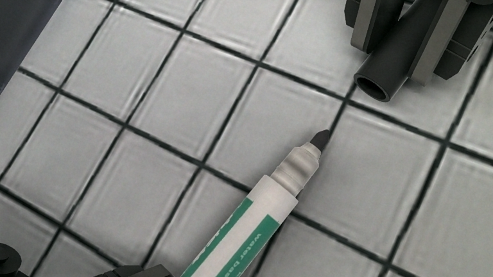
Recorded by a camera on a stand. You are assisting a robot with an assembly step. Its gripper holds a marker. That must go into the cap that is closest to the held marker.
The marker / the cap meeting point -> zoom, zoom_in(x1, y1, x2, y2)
zoom_in(250, 30, 450, 230)
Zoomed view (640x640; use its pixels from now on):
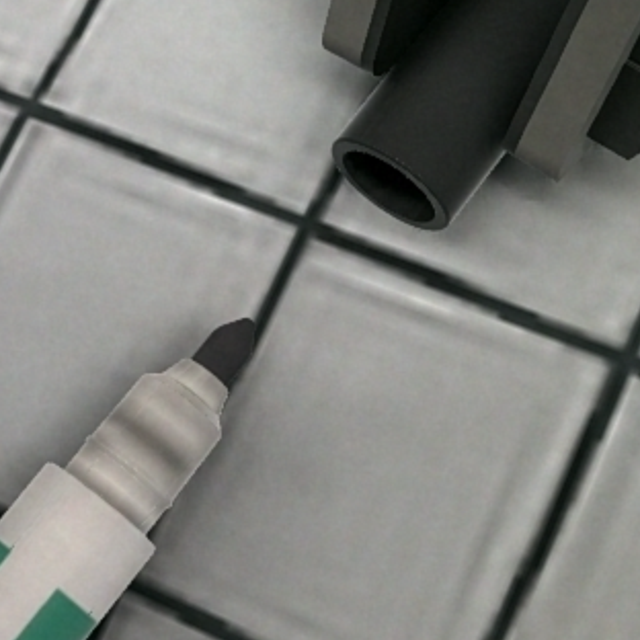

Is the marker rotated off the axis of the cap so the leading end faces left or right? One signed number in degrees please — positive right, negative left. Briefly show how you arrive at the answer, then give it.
Leading end at (250, 320)
30 mm back along its center line: (78, 534)
If it were straight, that would be at (80, 537)
The difference has a component of 3.5 px left
At about 9.43 px/mm, that's 3.5 / 9.43 = 0.4 mm
Its back end leans asin(0.4 / 30) = 1° that way, so its leading end points right
Final answer: 1

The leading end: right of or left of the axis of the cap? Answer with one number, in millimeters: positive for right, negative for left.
-2.8

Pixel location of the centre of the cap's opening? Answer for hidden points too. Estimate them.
(388, 186)

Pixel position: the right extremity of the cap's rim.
(432, 219)

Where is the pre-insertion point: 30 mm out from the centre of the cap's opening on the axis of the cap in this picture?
(224, 396)

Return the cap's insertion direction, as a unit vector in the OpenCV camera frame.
[0.62, -0.77, 0.11]

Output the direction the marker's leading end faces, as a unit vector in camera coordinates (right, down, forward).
[0.63, -0.76, 0.12]

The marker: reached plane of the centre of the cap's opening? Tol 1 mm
no

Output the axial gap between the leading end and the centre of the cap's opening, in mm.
21.9 mm

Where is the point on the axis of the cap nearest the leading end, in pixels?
(269, 338)

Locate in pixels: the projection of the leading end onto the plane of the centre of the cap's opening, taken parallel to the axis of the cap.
(370, 167)
